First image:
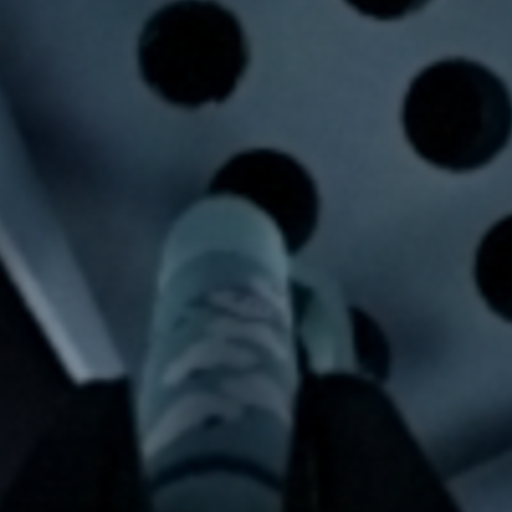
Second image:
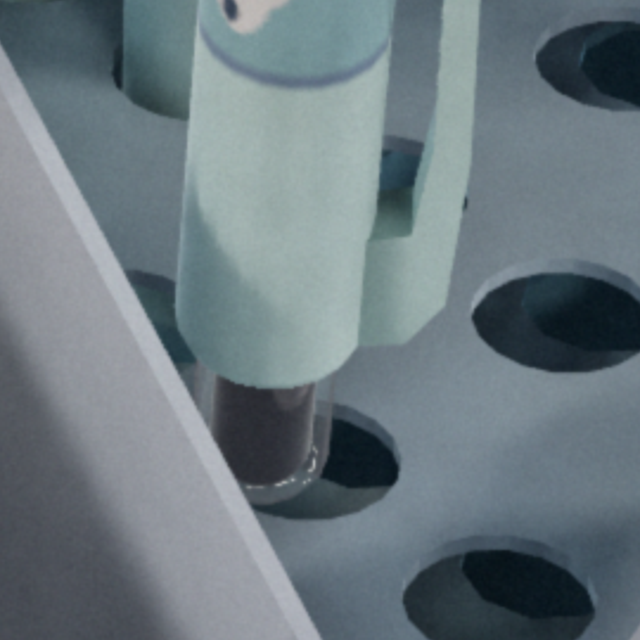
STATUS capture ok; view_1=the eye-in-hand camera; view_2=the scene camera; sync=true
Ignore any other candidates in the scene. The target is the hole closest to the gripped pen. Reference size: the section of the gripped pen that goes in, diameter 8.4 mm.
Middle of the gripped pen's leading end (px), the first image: [225, 230]
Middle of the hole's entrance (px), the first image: [262, 206]
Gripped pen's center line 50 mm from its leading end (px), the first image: [220, 363]
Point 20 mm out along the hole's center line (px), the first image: [264, 222]
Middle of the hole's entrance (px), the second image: [305, 460]
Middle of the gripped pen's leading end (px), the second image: [257, 466]
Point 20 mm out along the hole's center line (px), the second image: [312, 203]
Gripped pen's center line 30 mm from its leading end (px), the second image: [287, 107]
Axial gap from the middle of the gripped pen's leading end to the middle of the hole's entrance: 2.2 mm
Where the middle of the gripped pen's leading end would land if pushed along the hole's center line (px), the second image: [257, 494]
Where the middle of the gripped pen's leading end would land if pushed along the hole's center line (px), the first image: [225, 228]
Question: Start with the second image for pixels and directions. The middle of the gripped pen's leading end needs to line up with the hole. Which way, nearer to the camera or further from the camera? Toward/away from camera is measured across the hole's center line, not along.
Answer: Further
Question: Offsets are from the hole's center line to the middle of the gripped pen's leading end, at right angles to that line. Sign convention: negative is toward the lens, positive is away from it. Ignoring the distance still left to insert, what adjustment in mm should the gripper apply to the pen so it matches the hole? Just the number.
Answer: 3.3
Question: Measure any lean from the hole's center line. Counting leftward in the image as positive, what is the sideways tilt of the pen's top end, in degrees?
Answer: -2°
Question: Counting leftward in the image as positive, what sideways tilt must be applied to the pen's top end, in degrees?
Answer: 2°
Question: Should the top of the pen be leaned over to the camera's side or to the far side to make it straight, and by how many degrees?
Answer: To the far side, 6 degrees.
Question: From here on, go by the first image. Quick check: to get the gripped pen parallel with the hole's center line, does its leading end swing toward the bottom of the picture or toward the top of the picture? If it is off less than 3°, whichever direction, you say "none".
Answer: Down
